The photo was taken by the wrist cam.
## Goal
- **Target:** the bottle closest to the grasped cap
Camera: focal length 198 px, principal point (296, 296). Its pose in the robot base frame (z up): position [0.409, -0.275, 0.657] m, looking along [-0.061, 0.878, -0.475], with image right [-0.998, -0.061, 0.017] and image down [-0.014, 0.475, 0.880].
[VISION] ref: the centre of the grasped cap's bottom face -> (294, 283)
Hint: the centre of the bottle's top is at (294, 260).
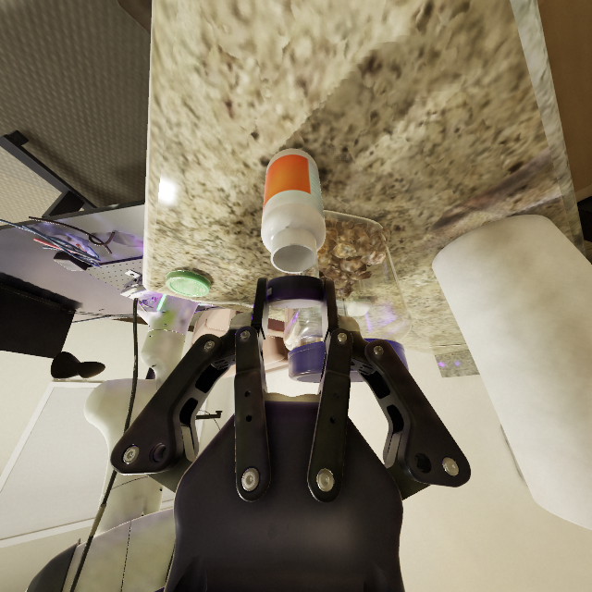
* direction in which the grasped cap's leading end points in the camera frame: [-0.02, -0.98, 0.22]
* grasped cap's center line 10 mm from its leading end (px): (295, 297)
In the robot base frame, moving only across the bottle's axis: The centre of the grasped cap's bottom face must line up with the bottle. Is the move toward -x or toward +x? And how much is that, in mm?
+x, 0.6 mm
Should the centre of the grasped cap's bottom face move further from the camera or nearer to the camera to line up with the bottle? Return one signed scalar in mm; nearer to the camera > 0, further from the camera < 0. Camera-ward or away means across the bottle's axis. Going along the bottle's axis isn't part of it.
+5.2
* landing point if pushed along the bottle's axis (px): (294, 264)
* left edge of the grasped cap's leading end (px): (266, 284)
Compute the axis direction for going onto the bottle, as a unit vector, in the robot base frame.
[0.00, 0.00, -1.00]
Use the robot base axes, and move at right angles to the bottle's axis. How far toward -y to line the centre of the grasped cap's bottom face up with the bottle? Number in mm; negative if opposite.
+5.1
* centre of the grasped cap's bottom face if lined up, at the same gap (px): (294, 279)
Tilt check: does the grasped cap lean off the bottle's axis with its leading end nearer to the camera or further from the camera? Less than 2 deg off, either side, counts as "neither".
nearer
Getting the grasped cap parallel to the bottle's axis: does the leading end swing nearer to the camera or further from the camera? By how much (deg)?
further, 15.9 deg
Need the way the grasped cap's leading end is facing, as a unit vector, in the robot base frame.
[0.02, -0.27, -0.96]
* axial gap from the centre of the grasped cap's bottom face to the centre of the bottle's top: 17.0 mm
